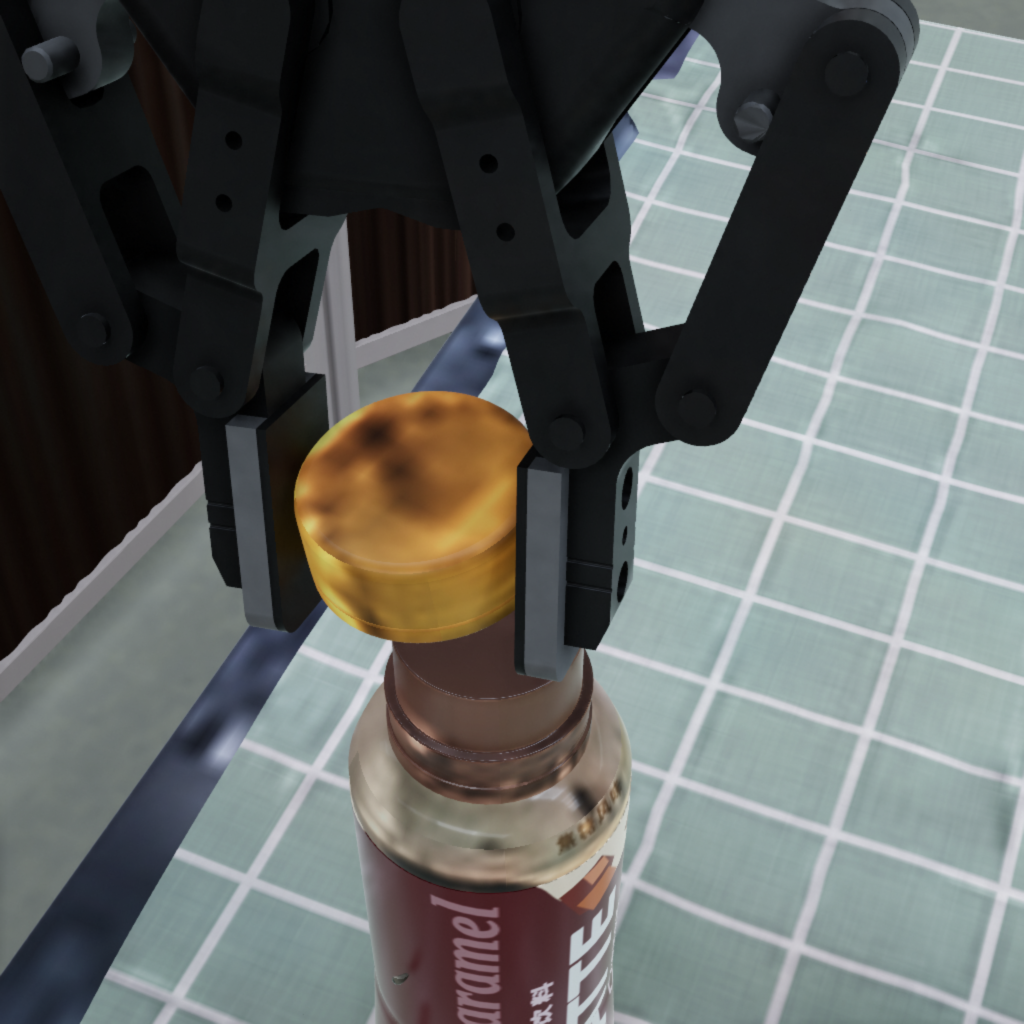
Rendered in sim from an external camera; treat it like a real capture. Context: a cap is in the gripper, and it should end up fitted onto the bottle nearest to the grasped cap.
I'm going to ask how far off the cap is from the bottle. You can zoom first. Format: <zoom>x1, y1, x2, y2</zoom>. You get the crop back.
<zoom>140, 380, 650, 890</zoom>
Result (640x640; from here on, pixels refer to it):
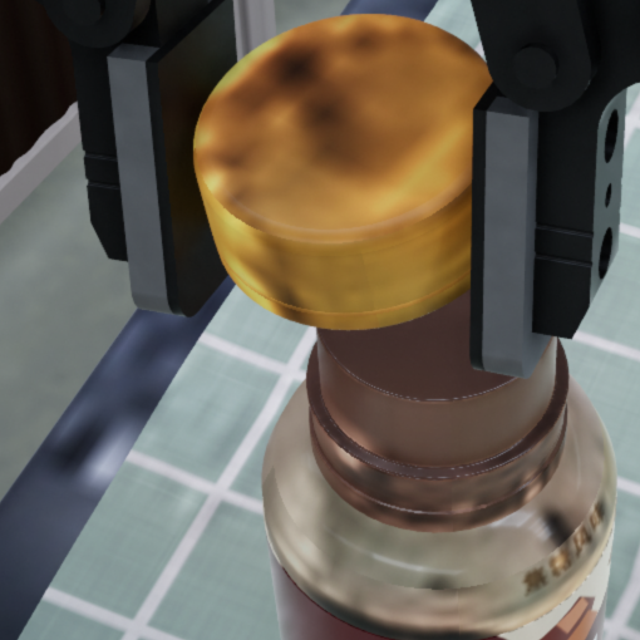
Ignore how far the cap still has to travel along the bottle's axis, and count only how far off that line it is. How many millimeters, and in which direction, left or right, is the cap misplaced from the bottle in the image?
9.1 mm, left
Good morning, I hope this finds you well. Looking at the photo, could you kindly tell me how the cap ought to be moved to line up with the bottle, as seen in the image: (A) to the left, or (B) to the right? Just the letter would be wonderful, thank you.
B
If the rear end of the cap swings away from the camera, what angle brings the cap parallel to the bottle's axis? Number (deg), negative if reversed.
+4
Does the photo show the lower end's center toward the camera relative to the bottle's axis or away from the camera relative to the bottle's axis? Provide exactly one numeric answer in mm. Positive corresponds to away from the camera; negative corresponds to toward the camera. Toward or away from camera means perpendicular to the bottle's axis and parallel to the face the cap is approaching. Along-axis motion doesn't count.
-8.8
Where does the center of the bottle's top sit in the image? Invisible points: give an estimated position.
(436, 305)
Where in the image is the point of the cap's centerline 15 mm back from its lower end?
(348, 128)
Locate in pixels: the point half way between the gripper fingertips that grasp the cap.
(352, 272)
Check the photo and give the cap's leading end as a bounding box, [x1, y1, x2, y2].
[215, 93, 521, 330]
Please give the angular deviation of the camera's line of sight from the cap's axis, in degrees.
41°
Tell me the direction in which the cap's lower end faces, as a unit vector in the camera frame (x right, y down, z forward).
[0.11, 0.65, 0.75]
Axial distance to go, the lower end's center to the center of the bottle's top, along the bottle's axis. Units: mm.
29.5 mm
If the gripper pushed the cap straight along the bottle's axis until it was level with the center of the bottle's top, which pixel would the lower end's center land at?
(372, 354)
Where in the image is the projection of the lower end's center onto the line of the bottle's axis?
(436, 156)
